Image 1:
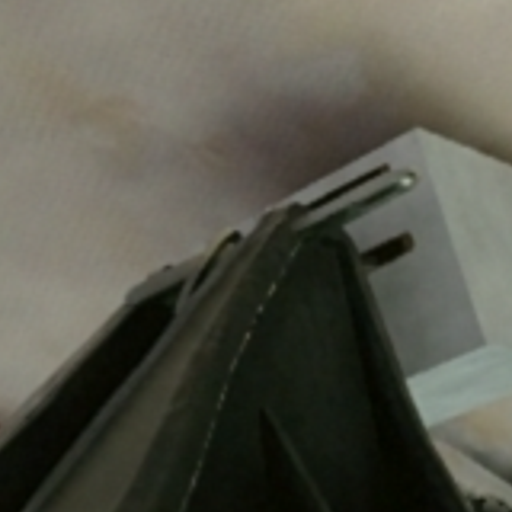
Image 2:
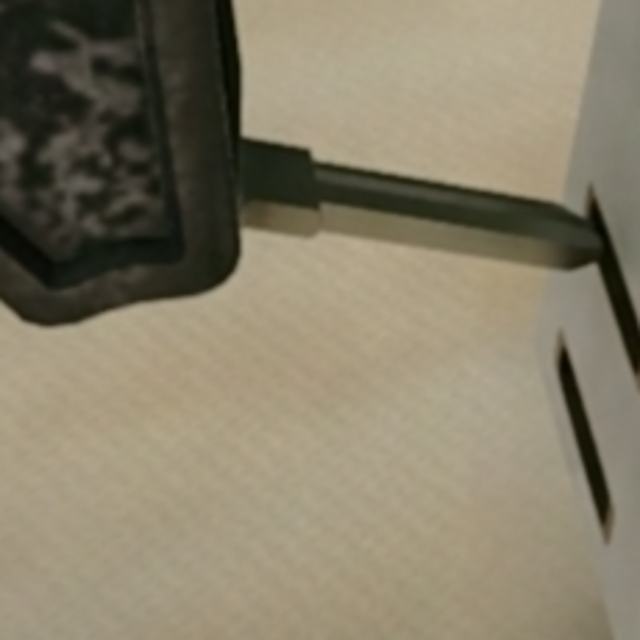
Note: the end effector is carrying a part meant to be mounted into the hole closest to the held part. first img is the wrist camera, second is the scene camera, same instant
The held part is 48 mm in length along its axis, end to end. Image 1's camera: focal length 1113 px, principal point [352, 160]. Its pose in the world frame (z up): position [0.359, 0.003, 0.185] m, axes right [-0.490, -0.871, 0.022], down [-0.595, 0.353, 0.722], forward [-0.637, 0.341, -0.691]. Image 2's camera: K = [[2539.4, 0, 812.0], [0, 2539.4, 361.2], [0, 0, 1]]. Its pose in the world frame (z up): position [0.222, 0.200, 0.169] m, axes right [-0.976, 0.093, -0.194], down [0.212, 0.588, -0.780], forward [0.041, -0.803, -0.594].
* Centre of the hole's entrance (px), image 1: [356, 267]
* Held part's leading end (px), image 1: [368, 268]
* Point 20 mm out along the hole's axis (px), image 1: [276, 251]
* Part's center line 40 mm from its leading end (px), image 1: [201, 266]
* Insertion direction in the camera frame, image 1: [0.55, 0.18, 0.81]
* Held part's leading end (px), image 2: [596, 241]
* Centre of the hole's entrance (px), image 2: [614, 283]
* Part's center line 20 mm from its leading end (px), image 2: [284, 188]
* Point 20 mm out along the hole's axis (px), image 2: [295, 263]
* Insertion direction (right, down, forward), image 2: [0.95, 0.05, 0.32]
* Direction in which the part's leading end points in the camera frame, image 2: [0.92, 0.14, 0.37]
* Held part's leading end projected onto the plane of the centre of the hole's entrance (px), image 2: [611, 242]
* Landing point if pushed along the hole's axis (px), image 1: [372, 269]
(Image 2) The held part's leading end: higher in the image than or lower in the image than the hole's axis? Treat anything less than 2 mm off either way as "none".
Higher
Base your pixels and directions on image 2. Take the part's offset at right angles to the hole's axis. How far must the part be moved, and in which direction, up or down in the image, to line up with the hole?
2.6 mm down
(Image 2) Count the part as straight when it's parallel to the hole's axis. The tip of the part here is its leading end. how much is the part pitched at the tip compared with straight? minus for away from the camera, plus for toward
-3°
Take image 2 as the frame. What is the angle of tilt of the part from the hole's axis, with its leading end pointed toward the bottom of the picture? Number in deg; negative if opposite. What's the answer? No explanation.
+5
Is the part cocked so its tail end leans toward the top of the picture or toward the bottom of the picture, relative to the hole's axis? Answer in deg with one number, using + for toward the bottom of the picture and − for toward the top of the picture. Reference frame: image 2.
-5
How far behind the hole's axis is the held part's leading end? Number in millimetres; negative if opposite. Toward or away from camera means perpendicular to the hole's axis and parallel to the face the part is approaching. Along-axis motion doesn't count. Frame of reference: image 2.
+1.5
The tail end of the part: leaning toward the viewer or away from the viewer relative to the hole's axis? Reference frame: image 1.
Toward
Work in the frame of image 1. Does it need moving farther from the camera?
Yes.
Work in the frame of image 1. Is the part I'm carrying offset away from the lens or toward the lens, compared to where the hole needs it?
It's offset toward the lens.
